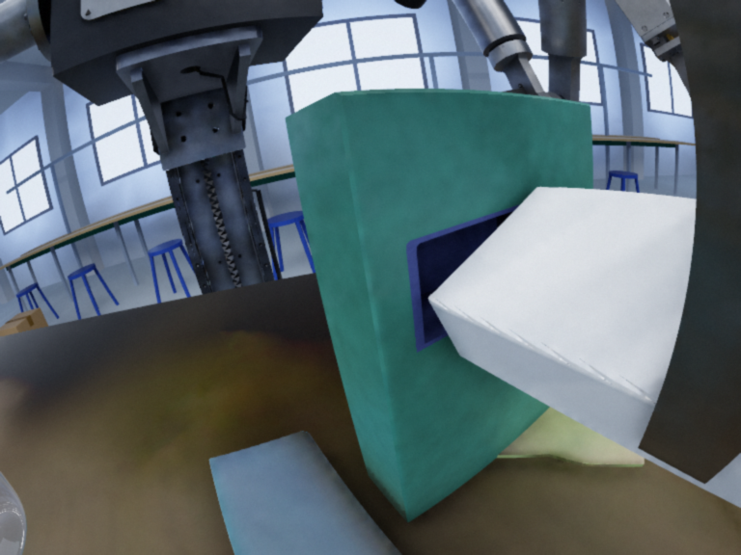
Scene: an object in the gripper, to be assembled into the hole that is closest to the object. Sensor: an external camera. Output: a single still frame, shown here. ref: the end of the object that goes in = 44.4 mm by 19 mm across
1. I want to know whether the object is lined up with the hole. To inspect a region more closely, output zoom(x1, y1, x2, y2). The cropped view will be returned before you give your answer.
zoom(340, 130, 730, 520)
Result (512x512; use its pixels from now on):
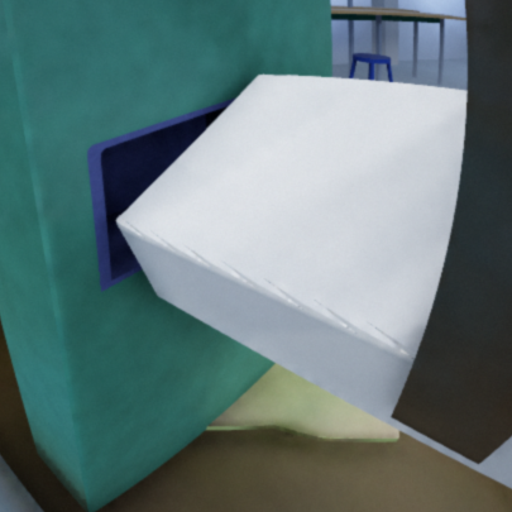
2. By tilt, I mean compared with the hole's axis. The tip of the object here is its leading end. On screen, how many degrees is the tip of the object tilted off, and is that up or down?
3.5°, down
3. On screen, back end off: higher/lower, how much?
Higher, 3.5°
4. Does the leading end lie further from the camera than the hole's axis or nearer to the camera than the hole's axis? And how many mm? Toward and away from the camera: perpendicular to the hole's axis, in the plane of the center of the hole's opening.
1 mm nearer
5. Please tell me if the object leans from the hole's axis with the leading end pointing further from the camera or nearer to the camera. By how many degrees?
3.8° further
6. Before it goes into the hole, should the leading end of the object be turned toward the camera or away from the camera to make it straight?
toward
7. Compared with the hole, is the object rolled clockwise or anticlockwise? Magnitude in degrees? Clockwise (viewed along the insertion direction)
22.3° anticlockwise
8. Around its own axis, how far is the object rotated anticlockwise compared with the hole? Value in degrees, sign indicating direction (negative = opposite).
+22.3
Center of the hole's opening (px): (205, 174)
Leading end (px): (212, 176)
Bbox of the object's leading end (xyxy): [111, 70, 279, 294]
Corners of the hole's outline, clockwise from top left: (99, 150), (270, 91), (267, 189), (111, 280)
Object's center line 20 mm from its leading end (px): (306, 199)
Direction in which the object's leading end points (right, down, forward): [-0.48, -0.20, 0.86]
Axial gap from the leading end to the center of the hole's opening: 2 mm
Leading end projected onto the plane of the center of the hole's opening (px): (203, 173)
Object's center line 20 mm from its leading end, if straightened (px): (307, 207)
